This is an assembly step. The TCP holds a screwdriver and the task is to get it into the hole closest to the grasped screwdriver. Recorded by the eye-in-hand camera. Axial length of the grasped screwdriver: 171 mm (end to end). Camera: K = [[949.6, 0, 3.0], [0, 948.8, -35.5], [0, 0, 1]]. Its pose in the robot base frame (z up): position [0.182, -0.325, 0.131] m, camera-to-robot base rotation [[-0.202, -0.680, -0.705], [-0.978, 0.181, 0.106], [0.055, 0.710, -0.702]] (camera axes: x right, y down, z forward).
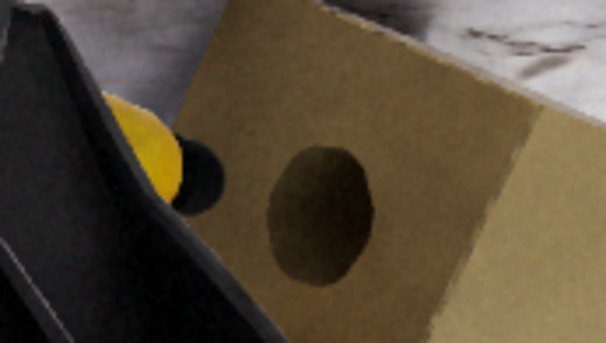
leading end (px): [207, 181]
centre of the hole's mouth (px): [316, 214]
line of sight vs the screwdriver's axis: 43°
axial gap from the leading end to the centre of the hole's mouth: 16.4 mm
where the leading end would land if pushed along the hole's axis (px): [284, 203]
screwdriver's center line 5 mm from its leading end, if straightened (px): [182, 174]

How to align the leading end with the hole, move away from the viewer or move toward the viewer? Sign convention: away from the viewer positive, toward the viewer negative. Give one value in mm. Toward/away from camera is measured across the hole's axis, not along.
-7.7

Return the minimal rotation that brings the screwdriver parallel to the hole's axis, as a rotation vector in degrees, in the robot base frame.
[-6, 5, 6]

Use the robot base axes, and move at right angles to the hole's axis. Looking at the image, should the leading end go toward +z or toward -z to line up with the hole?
+z

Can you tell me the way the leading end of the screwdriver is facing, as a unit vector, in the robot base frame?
[-0.72, -0.68, -0.14]

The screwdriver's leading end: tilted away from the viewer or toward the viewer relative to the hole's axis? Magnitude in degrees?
away, 10°

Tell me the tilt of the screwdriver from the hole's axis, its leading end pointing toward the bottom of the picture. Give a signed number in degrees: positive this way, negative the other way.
-3
